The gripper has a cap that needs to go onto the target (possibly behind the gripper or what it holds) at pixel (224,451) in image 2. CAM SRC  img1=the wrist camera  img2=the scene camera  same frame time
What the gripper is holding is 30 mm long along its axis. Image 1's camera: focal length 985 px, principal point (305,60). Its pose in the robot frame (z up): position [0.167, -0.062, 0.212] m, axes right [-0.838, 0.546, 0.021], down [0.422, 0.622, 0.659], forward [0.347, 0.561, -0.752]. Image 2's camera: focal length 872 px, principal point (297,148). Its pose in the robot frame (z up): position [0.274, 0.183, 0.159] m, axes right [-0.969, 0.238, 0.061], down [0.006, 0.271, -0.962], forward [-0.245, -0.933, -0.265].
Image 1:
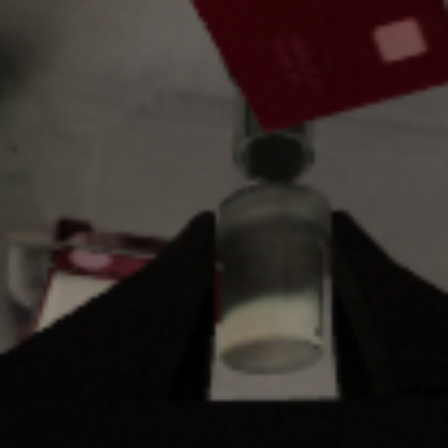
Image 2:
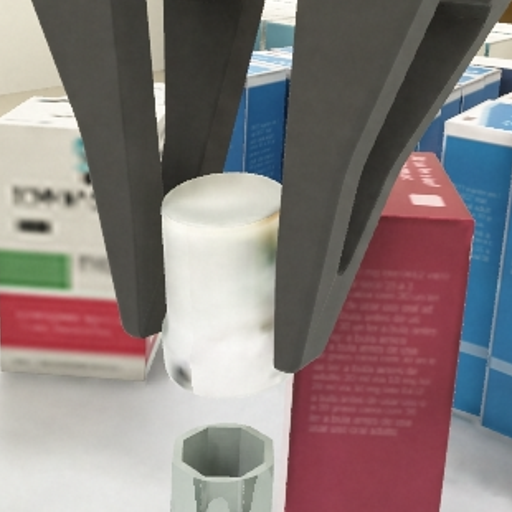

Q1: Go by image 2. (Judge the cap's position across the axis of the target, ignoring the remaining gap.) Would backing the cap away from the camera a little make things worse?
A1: Yes

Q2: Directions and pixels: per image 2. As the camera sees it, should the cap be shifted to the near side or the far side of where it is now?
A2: the near side

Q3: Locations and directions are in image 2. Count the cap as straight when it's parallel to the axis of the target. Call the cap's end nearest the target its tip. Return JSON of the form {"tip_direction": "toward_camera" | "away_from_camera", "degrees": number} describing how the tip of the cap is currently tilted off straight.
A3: {"tip_direction": "away_from_camera", "degrees": 10}

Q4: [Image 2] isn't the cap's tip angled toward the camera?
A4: no

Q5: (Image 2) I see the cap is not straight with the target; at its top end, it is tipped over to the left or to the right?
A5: It is tipped to the left.

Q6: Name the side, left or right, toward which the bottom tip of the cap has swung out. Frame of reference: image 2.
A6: right

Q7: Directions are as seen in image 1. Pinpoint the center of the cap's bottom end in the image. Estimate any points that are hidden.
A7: (274,207)

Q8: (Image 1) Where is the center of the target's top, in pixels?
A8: (274,158)

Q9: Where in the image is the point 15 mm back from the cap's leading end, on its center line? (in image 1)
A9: (273,280)

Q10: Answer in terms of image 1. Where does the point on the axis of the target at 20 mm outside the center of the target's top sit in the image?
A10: (274,235)

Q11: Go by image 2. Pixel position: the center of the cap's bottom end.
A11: (235,357)

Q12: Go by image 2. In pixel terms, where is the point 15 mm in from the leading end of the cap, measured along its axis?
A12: (230,280)

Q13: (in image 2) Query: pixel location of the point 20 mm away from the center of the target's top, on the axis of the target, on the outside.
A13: (229,340)

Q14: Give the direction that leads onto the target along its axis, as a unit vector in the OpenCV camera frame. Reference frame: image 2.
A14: [-0.06, 0.96, 0.26]

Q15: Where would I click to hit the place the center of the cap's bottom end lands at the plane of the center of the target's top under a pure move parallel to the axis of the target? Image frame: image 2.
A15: (231,441)

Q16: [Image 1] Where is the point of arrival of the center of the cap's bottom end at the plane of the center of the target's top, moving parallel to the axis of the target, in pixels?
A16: (274,148)

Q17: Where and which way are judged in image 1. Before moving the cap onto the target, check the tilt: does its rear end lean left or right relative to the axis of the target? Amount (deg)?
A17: 1° left
